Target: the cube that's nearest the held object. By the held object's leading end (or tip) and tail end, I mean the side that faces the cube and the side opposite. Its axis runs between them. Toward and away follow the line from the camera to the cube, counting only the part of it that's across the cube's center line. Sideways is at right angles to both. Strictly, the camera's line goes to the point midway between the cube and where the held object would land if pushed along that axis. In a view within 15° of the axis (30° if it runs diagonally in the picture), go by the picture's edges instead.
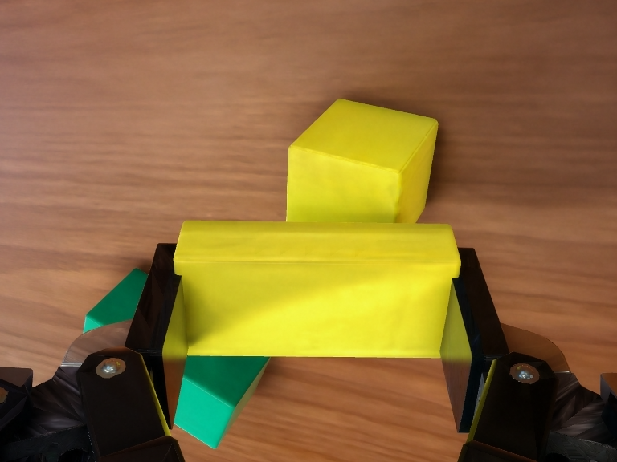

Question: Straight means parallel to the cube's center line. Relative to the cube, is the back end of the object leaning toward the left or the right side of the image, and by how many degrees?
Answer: Toward the right side, 22 degrees

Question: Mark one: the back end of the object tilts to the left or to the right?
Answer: right

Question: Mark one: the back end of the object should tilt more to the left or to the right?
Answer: left

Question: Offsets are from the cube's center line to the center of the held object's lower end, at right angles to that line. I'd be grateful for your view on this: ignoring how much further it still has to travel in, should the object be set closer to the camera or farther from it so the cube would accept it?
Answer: closer

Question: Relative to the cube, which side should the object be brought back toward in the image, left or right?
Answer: Left
